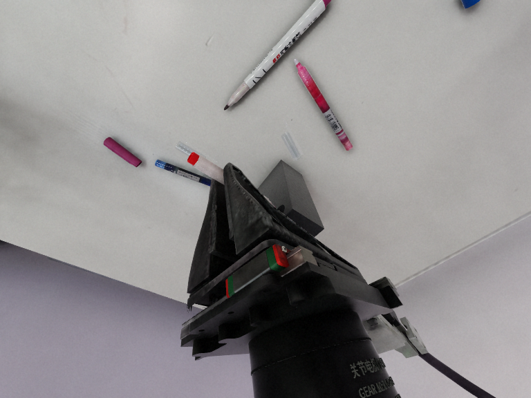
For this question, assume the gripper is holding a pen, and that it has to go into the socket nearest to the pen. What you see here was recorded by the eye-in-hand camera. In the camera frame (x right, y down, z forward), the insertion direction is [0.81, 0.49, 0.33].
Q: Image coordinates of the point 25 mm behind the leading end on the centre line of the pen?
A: (255, 196)
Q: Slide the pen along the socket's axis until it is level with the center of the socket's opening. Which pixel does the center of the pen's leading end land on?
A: (279, 211)
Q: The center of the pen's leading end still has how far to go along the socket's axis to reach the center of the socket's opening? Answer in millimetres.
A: 5.8 mm
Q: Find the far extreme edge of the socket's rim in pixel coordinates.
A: (276, 210)
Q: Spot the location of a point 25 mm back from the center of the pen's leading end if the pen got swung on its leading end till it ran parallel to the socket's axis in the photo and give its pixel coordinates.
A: (252, 195)
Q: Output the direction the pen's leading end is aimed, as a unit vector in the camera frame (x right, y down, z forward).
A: [0.69, 0.44, 0.57]
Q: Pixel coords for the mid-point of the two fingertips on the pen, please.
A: (234, 180)
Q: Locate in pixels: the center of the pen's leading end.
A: (274, 208)
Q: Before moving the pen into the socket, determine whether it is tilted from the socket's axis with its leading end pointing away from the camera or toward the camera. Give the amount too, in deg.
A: 16° away
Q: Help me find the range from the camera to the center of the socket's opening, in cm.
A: 17.3 cm
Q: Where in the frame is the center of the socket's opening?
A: (279, 212)
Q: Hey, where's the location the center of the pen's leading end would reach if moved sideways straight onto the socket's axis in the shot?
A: (274, 209)
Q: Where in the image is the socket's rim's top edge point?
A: (283, 204)
